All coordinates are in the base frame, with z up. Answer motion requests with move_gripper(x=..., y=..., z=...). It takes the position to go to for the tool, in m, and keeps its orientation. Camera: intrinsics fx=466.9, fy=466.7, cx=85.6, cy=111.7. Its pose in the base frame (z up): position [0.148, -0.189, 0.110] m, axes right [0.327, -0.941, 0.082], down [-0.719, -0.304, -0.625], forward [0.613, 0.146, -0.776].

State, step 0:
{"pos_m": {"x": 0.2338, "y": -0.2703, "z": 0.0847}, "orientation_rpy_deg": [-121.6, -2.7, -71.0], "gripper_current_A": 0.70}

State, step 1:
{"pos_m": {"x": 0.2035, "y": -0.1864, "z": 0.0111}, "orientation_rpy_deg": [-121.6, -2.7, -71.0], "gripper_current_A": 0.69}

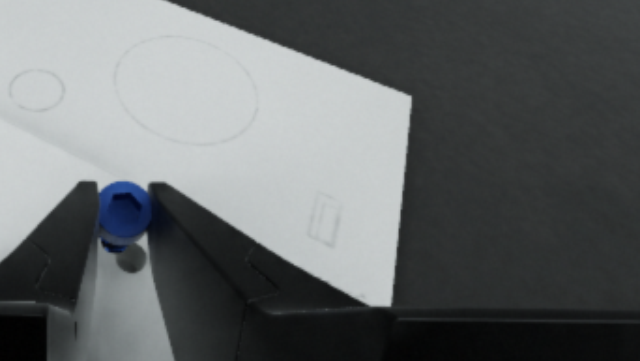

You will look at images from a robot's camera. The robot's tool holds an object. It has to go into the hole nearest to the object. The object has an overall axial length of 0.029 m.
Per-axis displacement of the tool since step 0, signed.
{"x": -0.0303, "y": 0.0839, "z": -0.0736}
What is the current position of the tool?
{"x": 0.2035, "y": -0.1864, "z": 0.0111}
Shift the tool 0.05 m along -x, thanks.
move_gripper(x=0.1535, y=-0.1864, z=0.0111)
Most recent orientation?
[-121.6, -2.7, -71.0]
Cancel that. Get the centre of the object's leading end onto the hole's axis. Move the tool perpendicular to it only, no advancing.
move_gripper(x=0.2039, y=-0.1924, z=0.0111)
